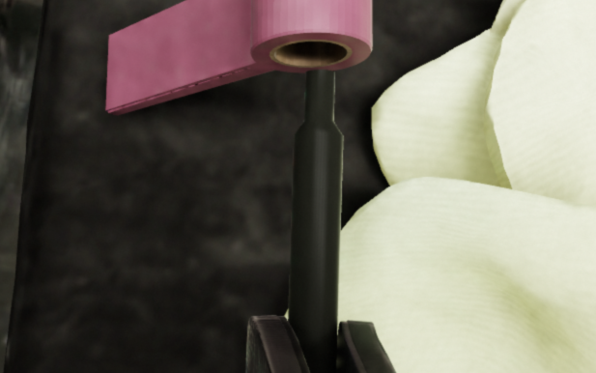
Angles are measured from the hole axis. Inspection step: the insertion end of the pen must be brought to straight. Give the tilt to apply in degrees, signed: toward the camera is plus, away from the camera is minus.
-8°
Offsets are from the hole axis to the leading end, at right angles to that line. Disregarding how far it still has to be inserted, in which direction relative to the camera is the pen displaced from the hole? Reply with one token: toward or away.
toward
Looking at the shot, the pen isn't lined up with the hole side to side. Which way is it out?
Right
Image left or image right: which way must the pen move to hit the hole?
Image left
